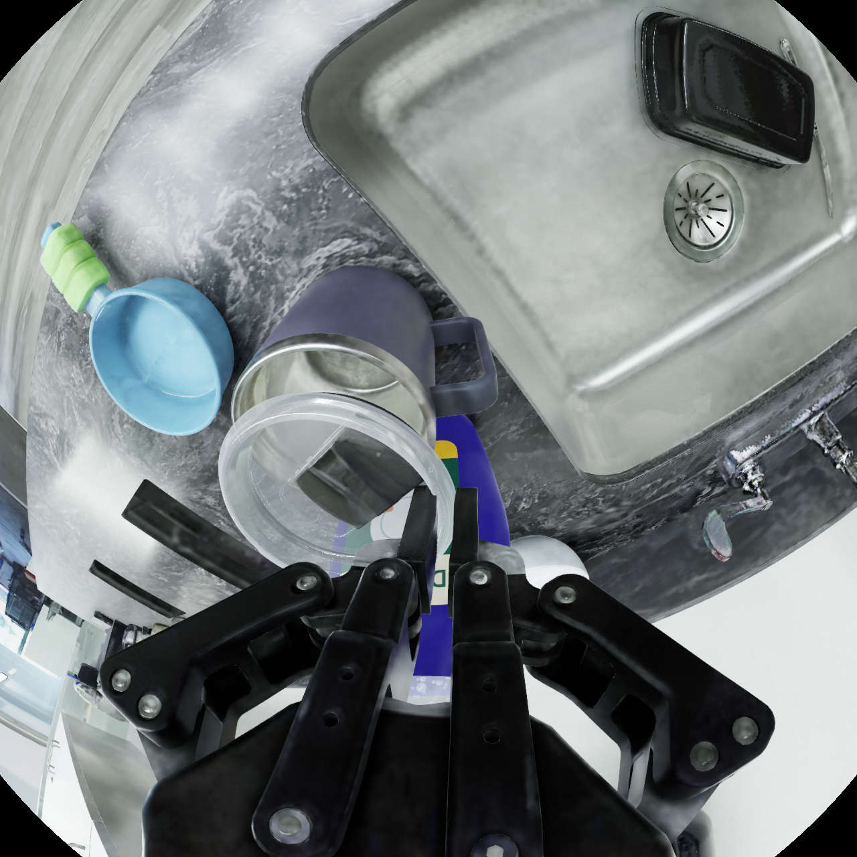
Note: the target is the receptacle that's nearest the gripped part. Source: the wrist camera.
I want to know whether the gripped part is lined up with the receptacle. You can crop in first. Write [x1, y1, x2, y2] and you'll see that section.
[160, 200, 570, 610]
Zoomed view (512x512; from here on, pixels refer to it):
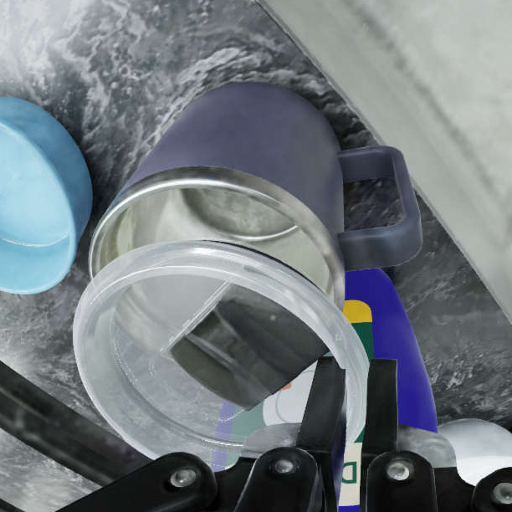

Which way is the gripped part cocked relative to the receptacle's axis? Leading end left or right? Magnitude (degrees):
7° right

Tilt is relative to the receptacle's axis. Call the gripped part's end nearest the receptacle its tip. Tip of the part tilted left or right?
Right

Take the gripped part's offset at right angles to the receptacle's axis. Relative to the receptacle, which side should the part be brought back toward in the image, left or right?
Left

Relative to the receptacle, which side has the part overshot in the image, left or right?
Right

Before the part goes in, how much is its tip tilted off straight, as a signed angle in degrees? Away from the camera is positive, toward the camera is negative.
+9°

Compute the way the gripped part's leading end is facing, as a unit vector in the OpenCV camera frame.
[0.07, -0.51, 0.86]

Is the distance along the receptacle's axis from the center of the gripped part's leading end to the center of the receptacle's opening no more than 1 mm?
No

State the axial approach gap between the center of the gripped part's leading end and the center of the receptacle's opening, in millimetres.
22.2

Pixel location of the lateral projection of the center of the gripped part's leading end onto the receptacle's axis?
(196, 347)

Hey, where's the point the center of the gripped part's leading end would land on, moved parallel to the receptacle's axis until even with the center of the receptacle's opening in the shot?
(236, 304)
